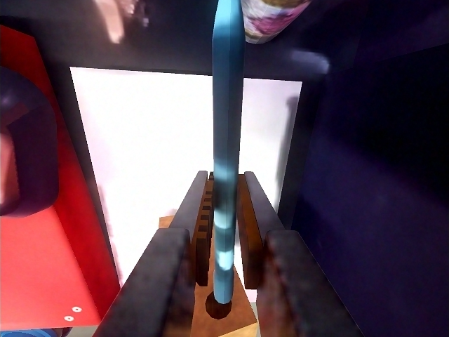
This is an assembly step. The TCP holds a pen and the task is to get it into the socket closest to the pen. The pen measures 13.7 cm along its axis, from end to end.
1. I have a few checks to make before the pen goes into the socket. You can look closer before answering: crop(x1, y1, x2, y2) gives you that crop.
crop(170, 227, 280, 337)
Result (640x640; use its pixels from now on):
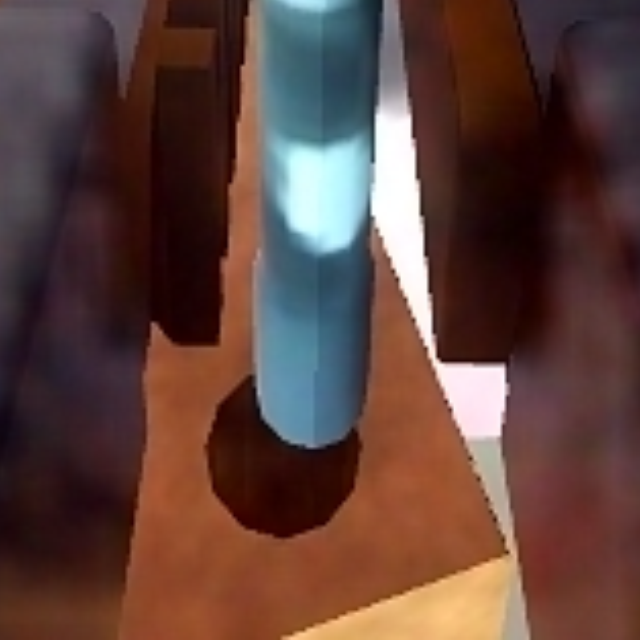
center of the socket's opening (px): (283, 446)
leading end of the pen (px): (312, 393)
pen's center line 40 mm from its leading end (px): (318, 95)
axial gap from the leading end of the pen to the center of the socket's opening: 12.1 mm
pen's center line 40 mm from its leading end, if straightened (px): (327, 77)
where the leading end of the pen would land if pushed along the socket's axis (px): (308, 471)
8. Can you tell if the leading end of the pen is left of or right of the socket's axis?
right
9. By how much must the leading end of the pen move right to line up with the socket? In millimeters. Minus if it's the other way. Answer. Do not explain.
-2.7
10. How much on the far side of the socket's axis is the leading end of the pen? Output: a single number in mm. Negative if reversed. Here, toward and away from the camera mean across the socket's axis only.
-2.3
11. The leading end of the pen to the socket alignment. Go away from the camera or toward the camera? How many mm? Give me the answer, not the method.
away, 2.3 mm
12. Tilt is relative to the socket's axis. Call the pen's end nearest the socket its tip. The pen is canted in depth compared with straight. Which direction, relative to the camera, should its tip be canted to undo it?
Toward the camera
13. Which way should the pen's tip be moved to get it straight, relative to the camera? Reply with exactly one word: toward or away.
toward
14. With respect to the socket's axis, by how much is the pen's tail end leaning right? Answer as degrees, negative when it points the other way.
-1
